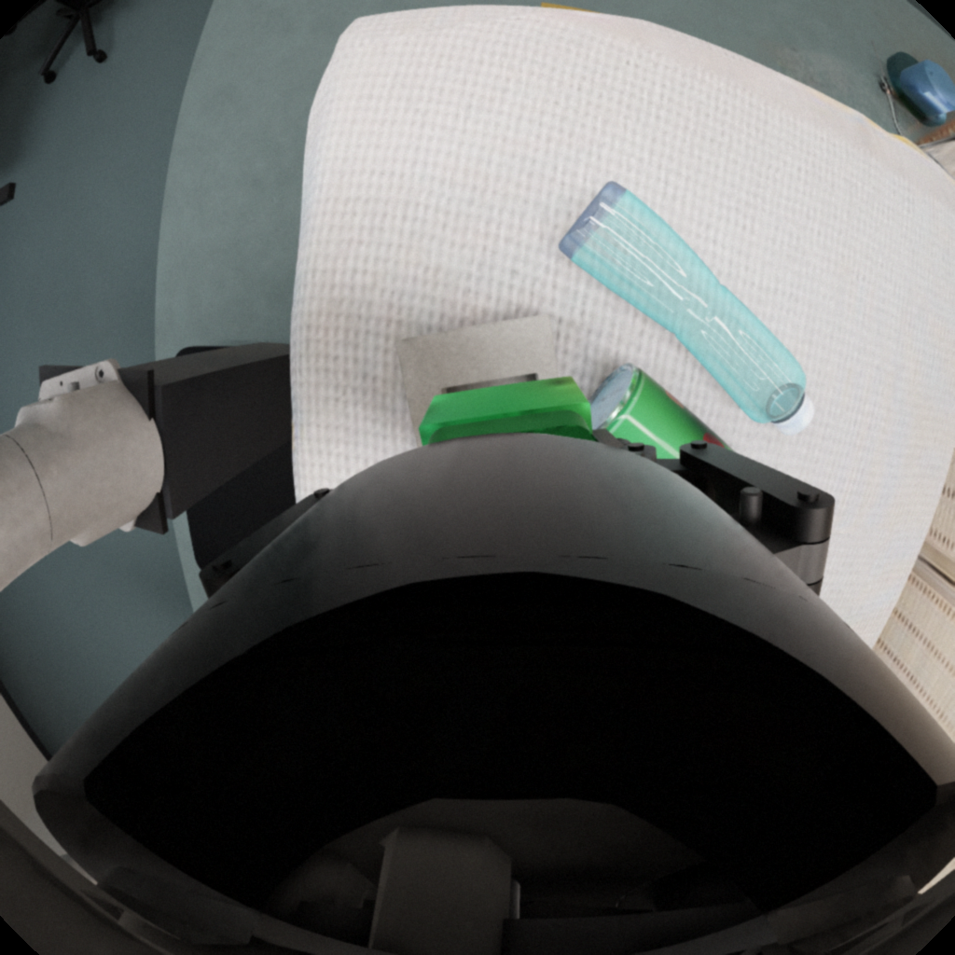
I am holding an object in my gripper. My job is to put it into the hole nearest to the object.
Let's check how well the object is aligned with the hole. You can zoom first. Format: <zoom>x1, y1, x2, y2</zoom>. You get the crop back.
<zoom>330, 280, 630, 580</zoom>
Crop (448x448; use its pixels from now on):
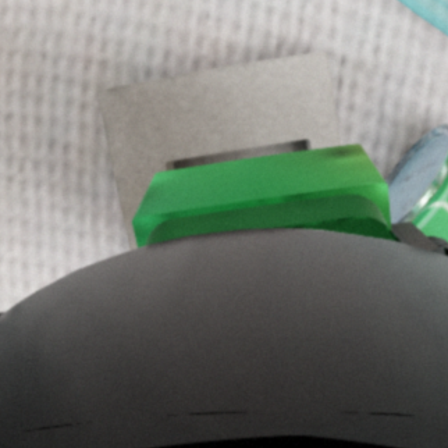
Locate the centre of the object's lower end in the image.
[271, 253]
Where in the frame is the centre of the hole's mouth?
[248, 220]
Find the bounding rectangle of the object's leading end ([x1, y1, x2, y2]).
[153, 143, 376, 351]
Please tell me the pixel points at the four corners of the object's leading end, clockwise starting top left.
[153, 173], [361, 143], [376, 327], [191, 351]
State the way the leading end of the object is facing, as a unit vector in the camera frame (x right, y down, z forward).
[0.04, -0.44, 0.90]
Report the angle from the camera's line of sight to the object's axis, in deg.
23 deg
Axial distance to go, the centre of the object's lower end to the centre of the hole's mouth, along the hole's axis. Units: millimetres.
Can't tell exactly from nearly end-on: about 74 to 104 mm. A side view would help.
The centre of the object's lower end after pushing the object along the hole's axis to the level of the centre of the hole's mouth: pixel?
[265, 196]
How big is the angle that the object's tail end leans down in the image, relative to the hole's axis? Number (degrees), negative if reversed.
6
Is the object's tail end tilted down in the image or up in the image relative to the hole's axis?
down
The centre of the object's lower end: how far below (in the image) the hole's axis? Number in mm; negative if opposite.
-10.6
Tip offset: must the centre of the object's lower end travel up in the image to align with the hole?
no
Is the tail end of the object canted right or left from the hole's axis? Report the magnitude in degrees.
0 deg
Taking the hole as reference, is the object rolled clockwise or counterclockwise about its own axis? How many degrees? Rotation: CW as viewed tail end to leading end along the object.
clockwise, 1 deg
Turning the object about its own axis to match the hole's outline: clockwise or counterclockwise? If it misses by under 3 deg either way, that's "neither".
neither
